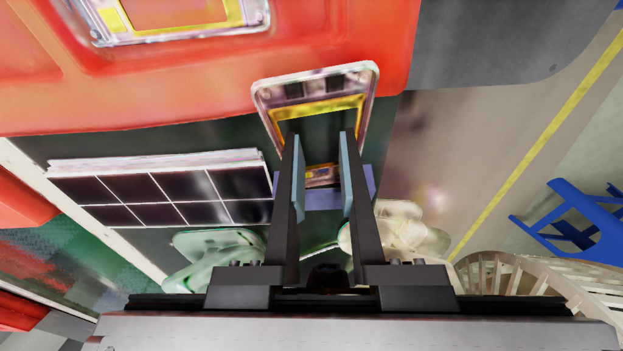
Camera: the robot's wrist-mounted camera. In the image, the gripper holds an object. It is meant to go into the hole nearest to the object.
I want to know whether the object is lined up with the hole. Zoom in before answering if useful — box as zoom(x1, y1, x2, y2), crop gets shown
zoom(230, 40, 410, 220)
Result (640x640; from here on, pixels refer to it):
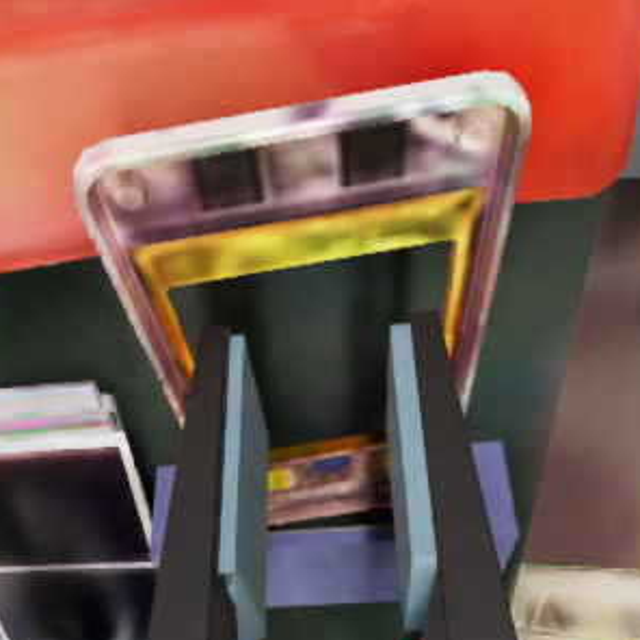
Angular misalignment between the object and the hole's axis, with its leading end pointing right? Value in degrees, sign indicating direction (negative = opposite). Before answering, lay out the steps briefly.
Leading end at [336, 506]
50 mm back along its center line: [322, 376]
If it were straight, that would be at [315, 375]
The difference has a component of 7.0 px right
At about 6.23 px/mm, that's 7.0 / 6.23 = 1.1 mm
Its rear end leans asin(1.1 / 50) = 1° that way, so its leading end points left
Answer: -1
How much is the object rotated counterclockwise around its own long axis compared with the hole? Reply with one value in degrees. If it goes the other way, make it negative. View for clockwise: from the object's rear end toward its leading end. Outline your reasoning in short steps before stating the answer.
Across its leading end, its midline runs from [237, 521] to [437, 490]
Matched to the hole, that would run from [236, 511] to [438, 500]
So it's rolled about 6° counterclockwise
Answer: 6
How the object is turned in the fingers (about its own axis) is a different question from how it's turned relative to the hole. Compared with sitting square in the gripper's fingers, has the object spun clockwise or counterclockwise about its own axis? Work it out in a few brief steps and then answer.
Across its leading end, its midline runs from [237, 521] to [437, 490]
Square in the fingers, that would run from [236, 511] to [439, 501]
So it's rolled about 7° counterclockwise
Answer: Counterclockwise
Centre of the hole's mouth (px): [327, 509]
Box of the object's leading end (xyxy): [237, 483, 436, 528]
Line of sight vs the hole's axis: 25°
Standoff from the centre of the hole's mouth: 1.4 mm
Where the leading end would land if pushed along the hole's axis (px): [337, 508]
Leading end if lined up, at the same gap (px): [327, 507]
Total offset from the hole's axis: 2.1 mm
